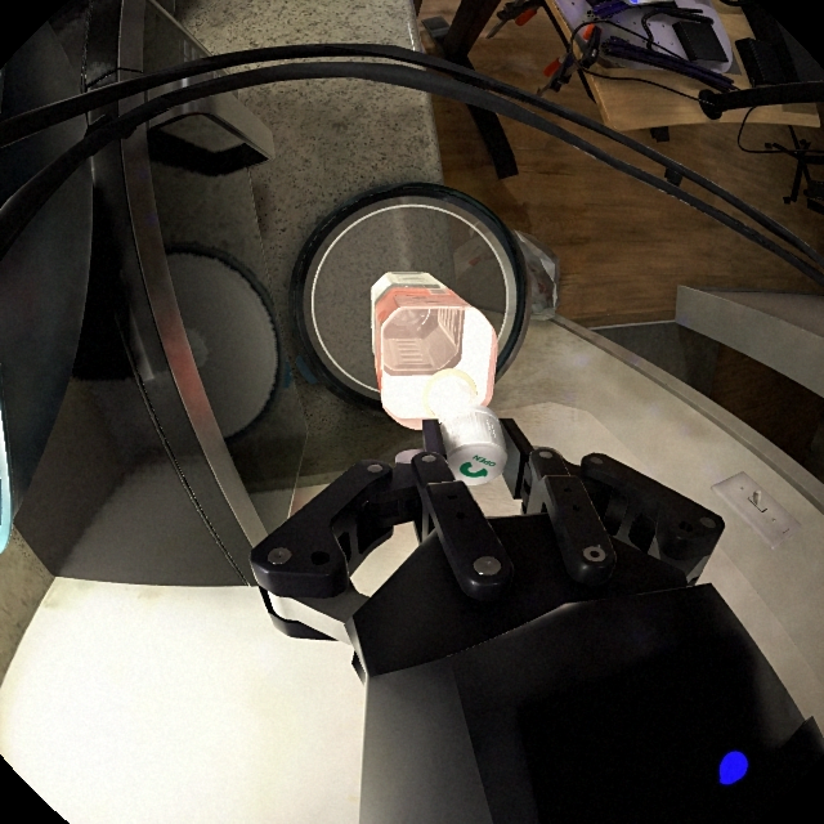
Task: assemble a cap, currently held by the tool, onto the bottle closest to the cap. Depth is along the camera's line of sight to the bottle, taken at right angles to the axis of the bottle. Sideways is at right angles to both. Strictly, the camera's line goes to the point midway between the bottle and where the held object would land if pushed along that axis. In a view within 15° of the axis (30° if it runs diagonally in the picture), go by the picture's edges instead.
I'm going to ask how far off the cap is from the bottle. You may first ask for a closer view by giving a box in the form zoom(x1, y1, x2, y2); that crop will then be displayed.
zoom(410, 370, 550, 510)
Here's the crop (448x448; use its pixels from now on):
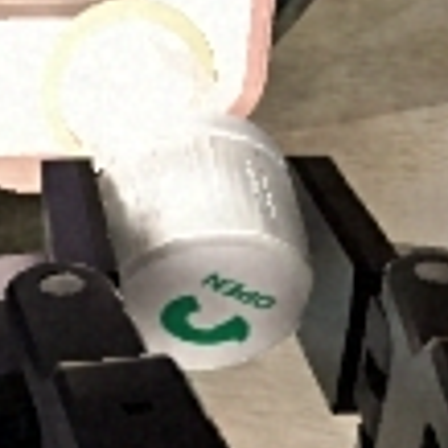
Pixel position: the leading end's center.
(181, 186)
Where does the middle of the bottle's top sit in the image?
(157, 140)
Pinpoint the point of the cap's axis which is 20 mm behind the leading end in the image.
(199, 291)
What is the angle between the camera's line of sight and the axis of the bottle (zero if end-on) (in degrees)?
30.7°
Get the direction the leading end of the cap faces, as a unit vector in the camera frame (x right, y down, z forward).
[-0.03, -0.68, 0.73]
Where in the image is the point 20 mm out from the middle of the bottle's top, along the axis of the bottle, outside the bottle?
(187, 202)
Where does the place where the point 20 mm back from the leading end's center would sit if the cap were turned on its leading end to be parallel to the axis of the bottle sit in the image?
(216, 261)
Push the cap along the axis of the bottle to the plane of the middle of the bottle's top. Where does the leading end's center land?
(151, 124)
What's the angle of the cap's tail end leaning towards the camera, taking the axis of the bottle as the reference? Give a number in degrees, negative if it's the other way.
-12.0
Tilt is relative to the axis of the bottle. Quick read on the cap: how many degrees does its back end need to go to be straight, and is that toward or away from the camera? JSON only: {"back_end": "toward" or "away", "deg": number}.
{"back_end": "toward", "deg": 12.0}
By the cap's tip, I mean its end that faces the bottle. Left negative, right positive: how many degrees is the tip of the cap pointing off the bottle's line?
11.0°
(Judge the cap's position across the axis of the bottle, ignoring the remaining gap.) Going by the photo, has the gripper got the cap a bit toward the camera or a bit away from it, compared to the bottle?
A bit toward the camera, 3.1 mm.
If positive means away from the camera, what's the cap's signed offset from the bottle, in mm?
-3.1 mm
